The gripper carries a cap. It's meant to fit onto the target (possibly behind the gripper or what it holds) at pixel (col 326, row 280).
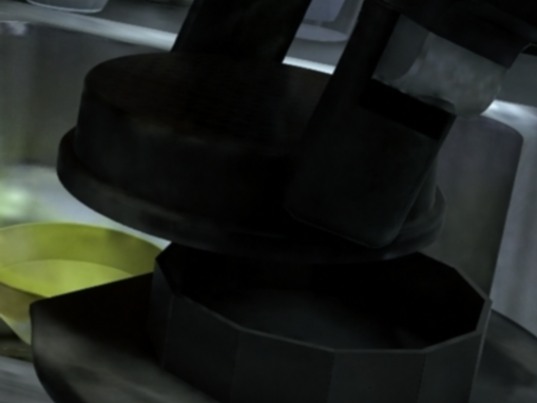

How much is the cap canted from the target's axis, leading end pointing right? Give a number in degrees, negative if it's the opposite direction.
0
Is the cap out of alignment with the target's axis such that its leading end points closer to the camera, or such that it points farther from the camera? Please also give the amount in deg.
0 degrees
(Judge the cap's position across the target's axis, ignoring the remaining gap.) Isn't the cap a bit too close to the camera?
No
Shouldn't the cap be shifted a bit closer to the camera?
Yes
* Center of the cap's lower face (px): (253, 192)
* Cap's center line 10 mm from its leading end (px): (261, 142)
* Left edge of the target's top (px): (156, 253)
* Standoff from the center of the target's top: 10.2 mm
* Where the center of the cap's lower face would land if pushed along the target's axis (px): (246, 241)
